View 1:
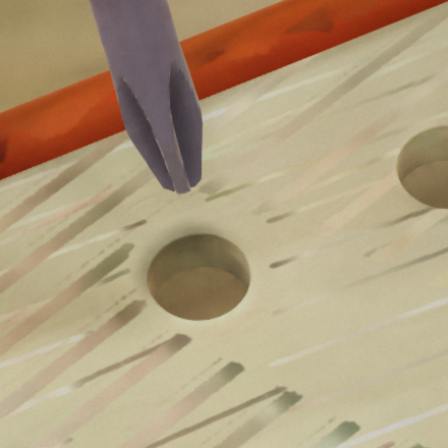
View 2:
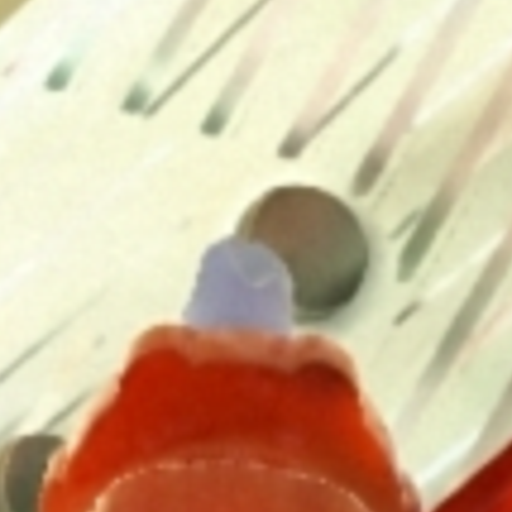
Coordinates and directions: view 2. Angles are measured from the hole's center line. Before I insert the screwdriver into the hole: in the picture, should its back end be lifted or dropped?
Lifted
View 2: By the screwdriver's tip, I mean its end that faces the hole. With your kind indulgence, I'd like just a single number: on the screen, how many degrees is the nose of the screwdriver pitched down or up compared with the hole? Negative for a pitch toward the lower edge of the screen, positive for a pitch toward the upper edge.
+10°
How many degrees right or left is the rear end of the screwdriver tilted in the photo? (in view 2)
13° right.
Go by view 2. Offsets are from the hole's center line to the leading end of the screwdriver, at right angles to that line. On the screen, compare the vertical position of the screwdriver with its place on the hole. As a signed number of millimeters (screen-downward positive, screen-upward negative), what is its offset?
-2.6 mm
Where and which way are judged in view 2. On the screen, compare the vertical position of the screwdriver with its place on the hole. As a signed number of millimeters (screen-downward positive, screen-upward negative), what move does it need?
+2.6 mm
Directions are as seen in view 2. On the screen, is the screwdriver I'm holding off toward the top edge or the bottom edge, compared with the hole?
top
